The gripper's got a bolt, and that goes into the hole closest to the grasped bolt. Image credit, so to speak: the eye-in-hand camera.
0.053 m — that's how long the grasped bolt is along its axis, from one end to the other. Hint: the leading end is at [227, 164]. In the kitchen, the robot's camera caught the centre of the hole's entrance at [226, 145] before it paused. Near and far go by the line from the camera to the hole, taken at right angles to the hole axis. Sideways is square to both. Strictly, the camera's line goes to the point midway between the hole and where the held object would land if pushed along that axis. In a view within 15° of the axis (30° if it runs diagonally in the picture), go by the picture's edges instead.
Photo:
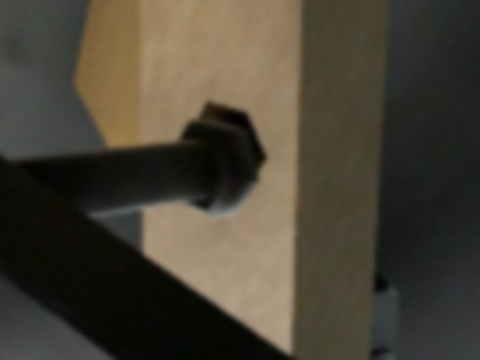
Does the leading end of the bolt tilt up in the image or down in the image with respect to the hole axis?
Down
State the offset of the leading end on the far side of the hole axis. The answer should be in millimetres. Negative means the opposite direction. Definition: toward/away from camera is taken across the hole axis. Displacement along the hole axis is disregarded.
-9.3
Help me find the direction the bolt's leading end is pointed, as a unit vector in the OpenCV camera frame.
[0.74, 0.02, 0.68]
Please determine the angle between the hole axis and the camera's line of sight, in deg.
42 deg
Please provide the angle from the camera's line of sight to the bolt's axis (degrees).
44 deg
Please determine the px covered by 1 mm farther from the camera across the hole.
6.8
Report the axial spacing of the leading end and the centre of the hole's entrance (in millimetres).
11.5 mm
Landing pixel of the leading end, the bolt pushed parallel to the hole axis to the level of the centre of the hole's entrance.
[293, 127]
